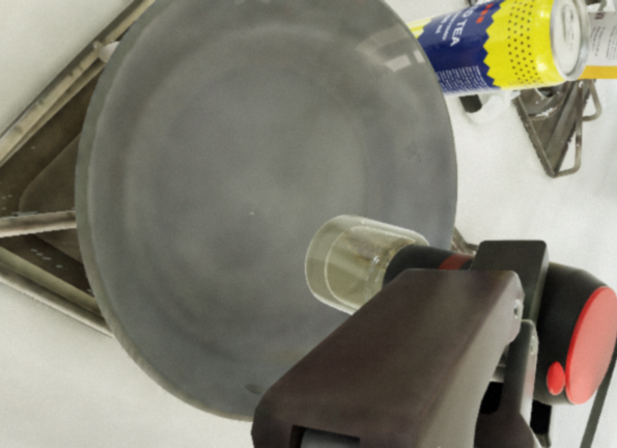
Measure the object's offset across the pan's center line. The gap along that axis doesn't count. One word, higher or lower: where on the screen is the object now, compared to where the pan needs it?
lower

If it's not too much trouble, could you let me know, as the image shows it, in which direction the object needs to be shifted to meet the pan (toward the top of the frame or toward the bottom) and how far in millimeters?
Toward the top of the frame, 27 mm

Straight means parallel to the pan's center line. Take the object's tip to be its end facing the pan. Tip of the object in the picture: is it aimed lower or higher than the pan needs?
higher

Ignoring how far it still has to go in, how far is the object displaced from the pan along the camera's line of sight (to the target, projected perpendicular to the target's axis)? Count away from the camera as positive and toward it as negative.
+7 mm

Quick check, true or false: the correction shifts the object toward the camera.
True

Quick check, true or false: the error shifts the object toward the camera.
False
